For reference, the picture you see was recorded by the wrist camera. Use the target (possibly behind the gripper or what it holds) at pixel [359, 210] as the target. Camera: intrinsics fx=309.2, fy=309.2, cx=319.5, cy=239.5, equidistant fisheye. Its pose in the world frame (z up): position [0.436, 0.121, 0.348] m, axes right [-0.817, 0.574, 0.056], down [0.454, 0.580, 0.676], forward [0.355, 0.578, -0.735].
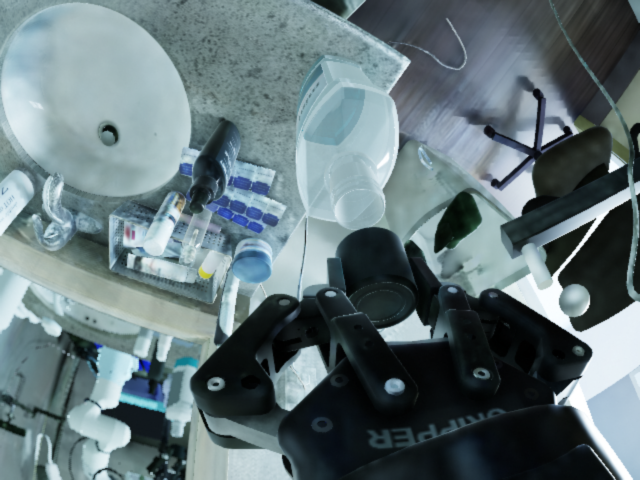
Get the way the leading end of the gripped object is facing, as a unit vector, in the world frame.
[0.02, 0.10, -0.99]
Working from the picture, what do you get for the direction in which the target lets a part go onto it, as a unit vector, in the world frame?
[0.00, 0.00, -1.00]
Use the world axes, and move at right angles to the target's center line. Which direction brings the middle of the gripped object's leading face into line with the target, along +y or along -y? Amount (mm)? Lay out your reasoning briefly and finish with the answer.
Move right ≈ 0.5 mm, along [-0.94, 0.33, 0.00]
Move farther from the camera ≈ -10.9 mm, along [0.33, 0.94, 0.00]
y: 0.5 × 0.33 + -10.9 × 0.94 = -10.1 mm
Answer: -y, 10.1 mm
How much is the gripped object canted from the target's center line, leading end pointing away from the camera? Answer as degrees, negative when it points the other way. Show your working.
If it were straight, the gripped object would be seen about 47° from end-on
It's seen about 41° from end-on
Its rear end leans 47 - 41 = 6° closer to the camera, so its leading end points farther from the camera
Answer: 6
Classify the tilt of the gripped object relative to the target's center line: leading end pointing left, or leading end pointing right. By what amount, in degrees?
Right, 1 degree
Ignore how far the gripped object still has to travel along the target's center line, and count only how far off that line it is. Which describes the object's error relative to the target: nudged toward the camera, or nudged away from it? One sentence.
It's nudged away from the camera.
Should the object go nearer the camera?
Yes
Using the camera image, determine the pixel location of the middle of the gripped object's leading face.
[369, 254]
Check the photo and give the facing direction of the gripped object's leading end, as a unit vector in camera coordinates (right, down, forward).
[-0.01, -0.61, 0.79]
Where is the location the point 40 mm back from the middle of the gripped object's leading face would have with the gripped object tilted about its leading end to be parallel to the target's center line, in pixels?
[382, 310]
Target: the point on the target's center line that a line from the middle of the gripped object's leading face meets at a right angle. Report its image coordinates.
[367, 241]
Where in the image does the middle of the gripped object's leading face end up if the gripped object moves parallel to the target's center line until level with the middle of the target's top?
[361, 222]
